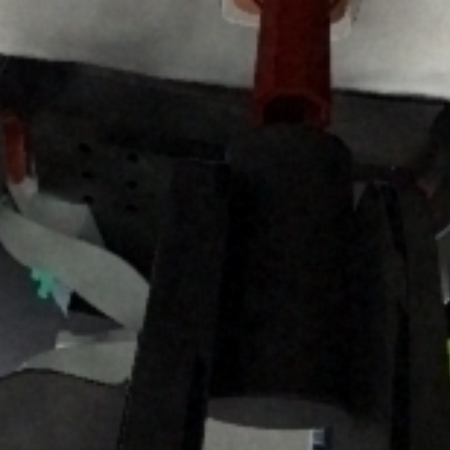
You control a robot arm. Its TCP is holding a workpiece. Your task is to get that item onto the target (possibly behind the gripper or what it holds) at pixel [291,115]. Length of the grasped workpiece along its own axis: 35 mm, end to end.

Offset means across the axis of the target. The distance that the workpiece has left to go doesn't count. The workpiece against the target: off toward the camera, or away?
toward the camera
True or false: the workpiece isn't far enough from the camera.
True
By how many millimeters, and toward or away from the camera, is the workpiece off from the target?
4 mm toward the camera.
